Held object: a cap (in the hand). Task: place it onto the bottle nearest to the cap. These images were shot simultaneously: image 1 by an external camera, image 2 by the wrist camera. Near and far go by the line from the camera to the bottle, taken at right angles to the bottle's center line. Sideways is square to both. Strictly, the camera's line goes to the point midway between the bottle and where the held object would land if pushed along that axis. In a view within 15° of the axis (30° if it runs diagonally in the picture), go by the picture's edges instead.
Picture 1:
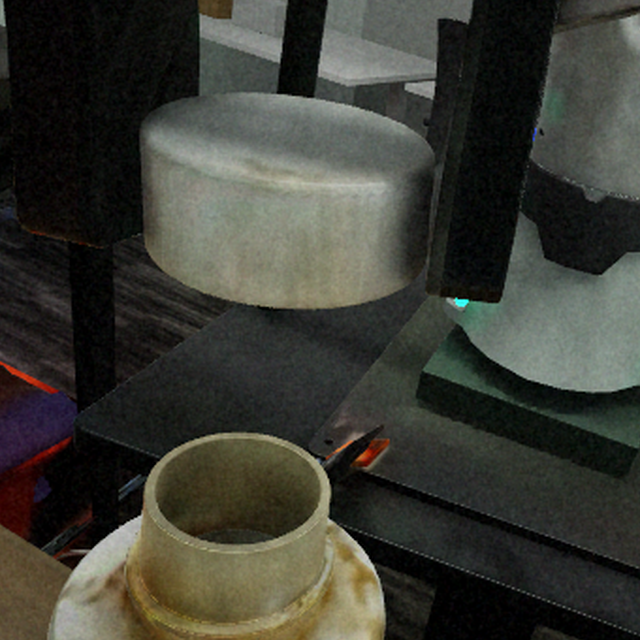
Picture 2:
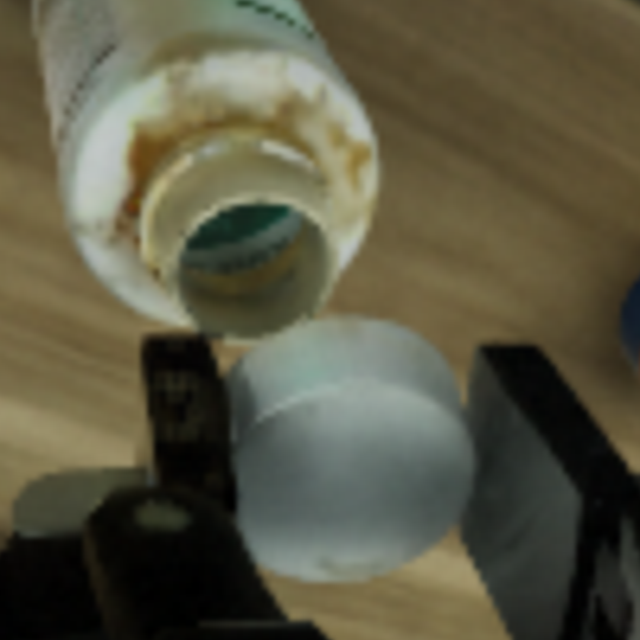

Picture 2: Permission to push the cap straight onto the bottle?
Not yet. Swing the cap's tail end 4° right, pivoting on its leading end. Move the cap 2.9 mm left. Then slide it straight on.

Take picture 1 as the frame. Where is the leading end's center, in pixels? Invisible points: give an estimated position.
[292, 243]

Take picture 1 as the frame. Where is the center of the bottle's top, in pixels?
[241, 485]

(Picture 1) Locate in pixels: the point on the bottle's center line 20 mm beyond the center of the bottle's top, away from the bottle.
[253, 342]

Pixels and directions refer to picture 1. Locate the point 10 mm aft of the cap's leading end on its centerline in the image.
[295, 146]

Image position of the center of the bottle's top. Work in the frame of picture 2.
[253, 272]

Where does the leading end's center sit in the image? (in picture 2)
[333, 419]

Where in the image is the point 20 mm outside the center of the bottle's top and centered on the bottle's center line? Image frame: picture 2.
[284, 362]

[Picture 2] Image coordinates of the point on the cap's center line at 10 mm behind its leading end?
[347, 481]

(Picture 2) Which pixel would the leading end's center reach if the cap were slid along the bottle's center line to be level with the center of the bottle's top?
[277, 266]

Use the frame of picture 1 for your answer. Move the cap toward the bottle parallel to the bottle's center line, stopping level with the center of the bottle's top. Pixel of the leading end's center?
[266, 485]

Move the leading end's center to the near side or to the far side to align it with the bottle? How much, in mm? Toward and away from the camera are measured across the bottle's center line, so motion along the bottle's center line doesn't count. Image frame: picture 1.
0.0 mm

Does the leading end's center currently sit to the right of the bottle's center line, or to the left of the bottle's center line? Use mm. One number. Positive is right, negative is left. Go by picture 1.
+2.9
